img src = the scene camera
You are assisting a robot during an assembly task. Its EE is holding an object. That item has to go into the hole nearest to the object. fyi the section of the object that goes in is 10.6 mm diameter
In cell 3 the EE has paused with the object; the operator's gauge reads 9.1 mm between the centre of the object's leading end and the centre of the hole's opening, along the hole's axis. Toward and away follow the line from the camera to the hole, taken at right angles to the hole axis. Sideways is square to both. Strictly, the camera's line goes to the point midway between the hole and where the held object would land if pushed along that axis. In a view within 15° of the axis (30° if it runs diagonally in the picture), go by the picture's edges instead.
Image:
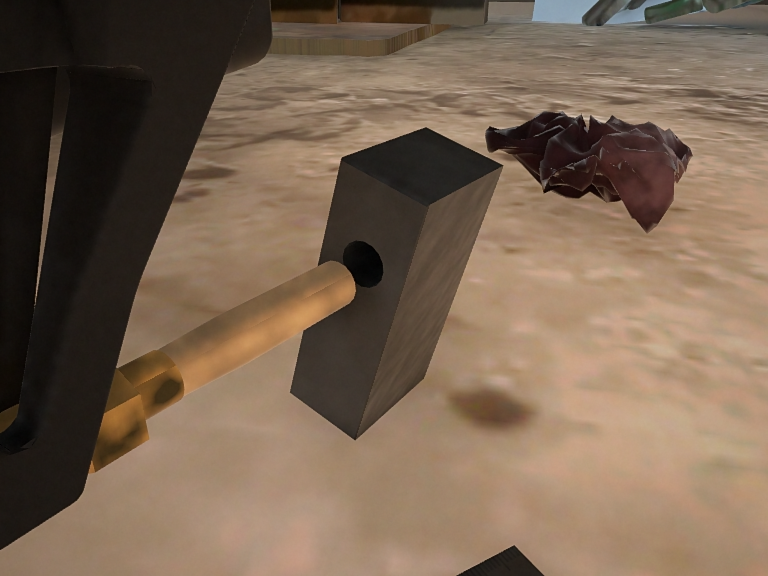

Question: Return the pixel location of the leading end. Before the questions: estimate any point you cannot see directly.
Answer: x=336, y=283
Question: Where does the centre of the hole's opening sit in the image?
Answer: x=362, y=264
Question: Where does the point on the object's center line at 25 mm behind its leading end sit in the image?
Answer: x=258, y=325
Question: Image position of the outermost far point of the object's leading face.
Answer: x=322, y=291
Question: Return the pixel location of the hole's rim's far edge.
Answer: x=347, y=273
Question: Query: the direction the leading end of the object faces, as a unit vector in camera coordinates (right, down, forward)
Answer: [0.58, -0.35, 0.74]
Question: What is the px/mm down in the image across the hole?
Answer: 4.2
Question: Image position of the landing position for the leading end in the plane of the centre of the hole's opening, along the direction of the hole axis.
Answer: x=360, y=269
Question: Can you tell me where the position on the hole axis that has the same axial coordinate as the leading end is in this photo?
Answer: x=339, y=278
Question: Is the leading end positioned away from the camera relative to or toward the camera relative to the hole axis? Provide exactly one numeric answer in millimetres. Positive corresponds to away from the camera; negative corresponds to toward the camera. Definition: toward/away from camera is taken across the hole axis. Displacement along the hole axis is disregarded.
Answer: +1.5
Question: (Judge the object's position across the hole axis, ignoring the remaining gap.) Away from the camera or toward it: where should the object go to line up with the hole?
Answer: Toward it
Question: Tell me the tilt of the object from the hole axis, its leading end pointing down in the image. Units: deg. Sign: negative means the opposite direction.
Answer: +1
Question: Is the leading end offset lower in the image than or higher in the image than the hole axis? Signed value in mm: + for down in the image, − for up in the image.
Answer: +0.7
